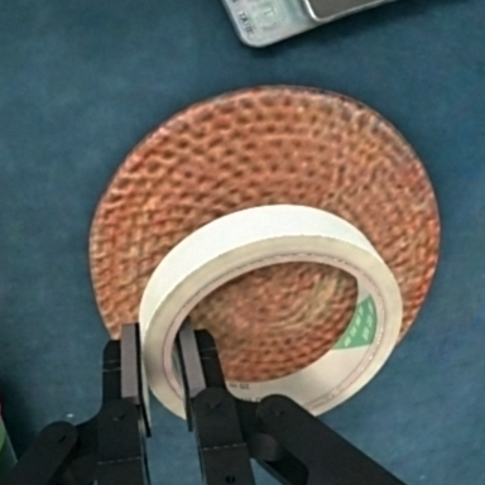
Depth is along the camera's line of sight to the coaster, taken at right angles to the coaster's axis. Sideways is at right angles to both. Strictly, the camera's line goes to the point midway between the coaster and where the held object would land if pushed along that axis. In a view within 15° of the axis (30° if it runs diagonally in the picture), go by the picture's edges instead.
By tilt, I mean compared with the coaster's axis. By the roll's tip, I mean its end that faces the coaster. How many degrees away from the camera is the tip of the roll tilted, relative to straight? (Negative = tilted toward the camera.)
-9°
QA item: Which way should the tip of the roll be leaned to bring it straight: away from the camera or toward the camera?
The tip should be leaned 9° away from the camera.
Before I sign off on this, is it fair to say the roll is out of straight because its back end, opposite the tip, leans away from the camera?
Yes
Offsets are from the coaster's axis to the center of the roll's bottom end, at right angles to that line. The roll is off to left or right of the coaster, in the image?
Left
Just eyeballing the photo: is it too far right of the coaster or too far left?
It's too far left.
